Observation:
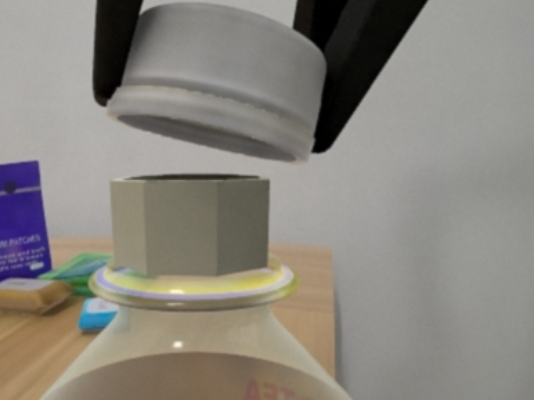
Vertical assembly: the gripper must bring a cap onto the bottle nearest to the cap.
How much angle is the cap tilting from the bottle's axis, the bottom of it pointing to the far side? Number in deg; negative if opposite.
-5

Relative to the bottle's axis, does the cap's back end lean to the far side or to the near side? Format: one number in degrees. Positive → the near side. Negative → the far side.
-5

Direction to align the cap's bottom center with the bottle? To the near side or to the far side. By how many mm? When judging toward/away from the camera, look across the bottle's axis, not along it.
Unclear from this view: somewhere between 14 mm to the near side and 4 mm to the far side. I'd look again from closer, or from another side.

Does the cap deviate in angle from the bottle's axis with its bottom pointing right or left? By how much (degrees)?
left, 14°

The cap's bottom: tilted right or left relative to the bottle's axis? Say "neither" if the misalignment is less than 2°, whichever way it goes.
left

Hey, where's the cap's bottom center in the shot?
(206, 137)

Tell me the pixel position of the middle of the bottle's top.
(192, 176)

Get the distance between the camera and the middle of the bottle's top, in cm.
7.3 cm

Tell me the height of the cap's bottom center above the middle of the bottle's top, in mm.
6 mm

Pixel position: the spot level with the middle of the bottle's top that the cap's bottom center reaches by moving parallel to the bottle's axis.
(207, 176)

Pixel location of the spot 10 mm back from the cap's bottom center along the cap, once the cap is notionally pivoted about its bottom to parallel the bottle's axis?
(205, 71)

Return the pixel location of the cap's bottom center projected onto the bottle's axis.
(192, 137)
